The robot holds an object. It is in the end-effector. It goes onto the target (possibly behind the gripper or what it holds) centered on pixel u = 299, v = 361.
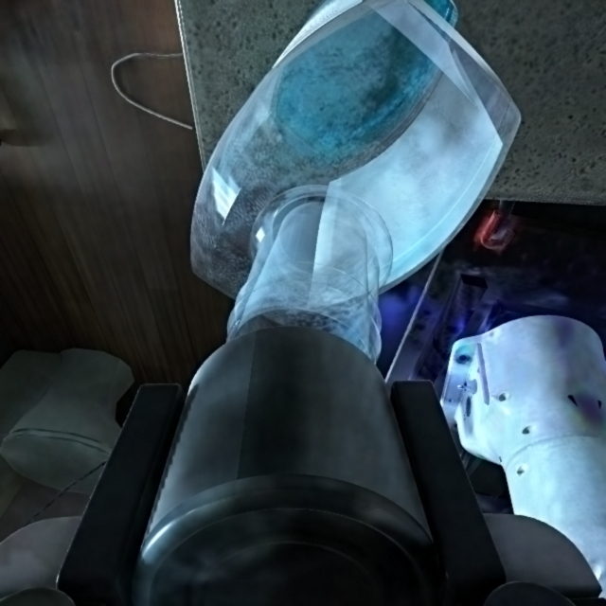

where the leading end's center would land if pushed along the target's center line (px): (298,369)
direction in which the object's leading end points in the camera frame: [-0.02, -0.38, 0.92]
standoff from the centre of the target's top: 12.8 mm

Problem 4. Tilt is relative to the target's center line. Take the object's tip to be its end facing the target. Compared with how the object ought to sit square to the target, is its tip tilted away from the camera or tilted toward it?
Away from the camera

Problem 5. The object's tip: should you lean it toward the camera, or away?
toward

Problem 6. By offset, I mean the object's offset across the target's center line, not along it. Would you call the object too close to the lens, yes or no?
No

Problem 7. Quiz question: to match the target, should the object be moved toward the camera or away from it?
Toward it
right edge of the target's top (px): (373,376)

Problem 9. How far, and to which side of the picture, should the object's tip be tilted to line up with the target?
6° to the right

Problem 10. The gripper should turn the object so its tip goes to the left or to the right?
So the tip goes to the right.
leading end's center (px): (289,414)
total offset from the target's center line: 2.7 mm
